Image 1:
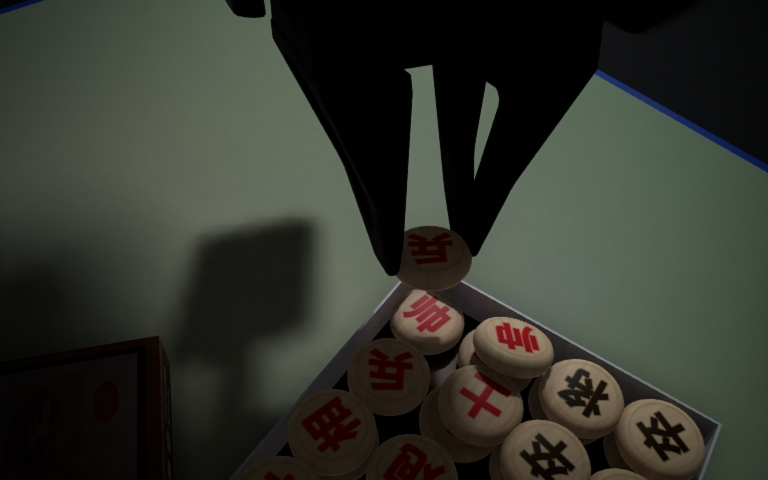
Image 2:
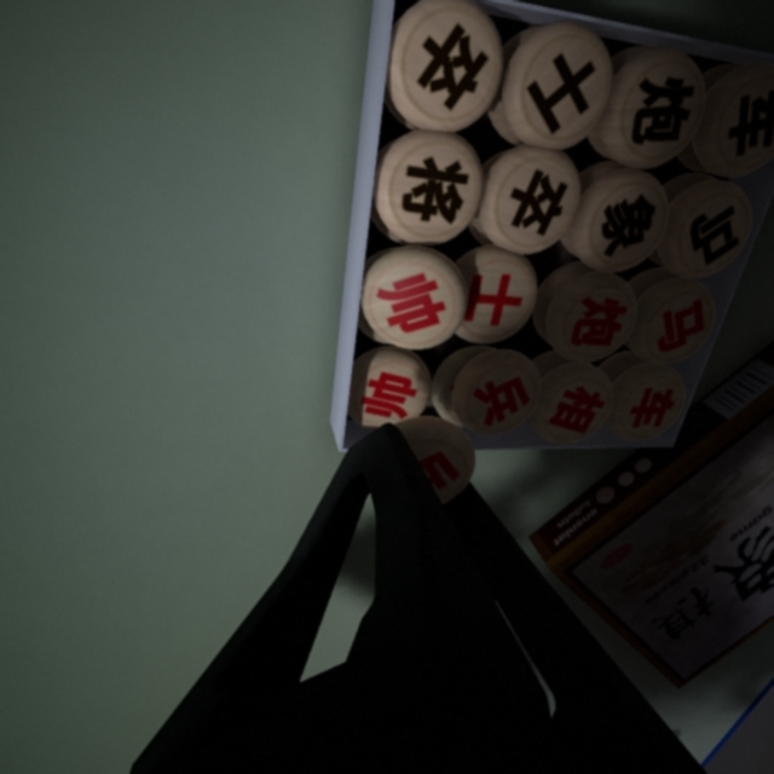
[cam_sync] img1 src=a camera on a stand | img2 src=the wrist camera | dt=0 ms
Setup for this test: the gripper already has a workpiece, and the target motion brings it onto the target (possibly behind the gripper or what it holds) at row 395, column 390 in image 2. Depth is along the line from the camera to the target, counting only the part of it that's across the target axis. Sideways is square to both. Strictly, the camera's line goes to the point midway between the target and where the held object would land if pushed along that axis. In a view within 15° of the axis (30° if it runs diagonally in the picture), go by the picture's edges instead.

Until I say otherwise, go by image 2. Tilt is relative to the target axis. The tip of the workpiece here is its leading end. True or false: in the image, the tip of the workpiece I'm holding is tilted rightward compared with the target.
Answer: True
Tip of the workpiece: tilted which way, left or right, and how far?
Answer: 8.9° to the right
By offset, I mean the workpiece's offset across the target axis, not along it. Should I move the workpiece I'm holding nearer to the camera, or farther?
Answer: I should move it nearer.
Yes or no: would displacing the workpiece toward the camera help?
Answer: Yes
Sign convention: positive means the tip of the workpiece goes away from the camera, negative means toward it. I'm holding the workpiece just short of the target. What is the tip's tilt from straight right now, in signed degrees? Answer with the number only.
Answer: -3.7
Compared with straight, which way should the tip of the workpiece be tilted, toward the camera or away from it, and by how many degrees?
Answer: Away from the camera, 3.7°
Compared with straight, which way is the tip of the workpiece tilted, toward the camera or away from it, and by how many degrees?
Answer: Toward the camera, 3.7°
